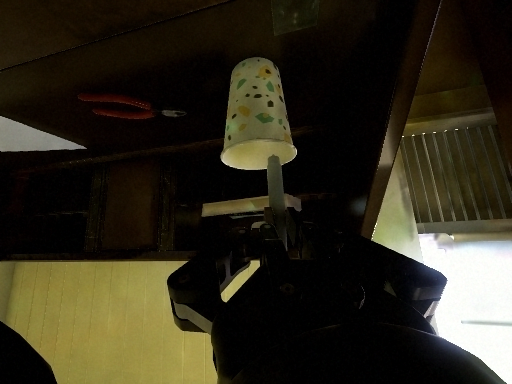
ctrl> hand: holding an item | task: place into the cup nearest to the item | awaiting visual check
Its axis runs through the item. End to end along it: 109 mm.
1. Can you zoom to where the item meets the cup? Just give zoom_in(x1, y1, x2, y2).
zoom_in(180, 70, 380, 270)
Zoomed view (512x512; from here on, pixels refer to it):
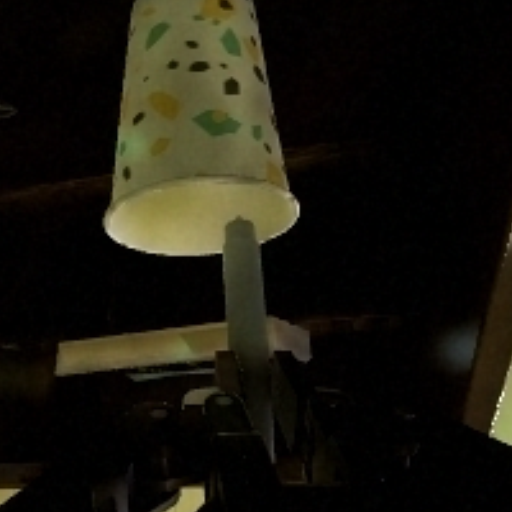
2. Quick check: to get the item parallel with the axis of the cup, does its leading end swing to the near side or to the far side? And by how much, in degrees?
Near side, 15°
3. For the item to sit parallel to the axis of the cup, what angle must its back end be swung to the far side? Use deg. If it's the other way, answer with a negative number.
15
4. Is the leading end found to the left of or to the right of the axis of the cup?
Right
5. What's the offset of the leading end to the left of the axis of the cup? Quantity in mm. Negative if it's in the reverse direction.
-16.8
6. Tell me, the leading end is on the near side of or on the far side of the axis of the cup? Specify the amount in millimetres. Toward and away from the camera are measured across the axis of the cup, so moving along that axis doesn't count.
Can't tell exactly from this view: somewhere between 19.0 mm to the near side and 5.0 mm to the near side. I'd look again from closer, or from another side.
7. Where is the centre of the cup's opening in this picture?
(201, 225)
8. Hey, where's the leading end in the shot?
(238, 216)
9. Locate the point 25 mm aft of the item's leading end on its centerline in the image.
(241, 265)
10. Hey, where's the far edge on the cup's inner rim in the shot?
(206, 252)
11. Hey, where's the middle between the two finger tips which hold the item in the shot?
(252, 374)
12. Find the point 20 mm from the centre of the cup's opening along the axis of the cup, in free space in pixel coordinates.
(203, 266)
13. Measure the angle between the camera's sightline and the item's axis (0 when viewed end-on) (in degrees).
54°
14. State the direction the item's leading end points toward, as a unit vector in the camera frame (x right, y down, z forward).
[-0.02, -0.91, 0.41]
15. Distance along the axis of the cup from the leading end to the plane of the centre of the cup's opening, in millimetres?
0.1 mm
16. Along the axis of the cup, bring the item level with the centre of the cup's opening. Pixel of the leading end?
(238, 216)
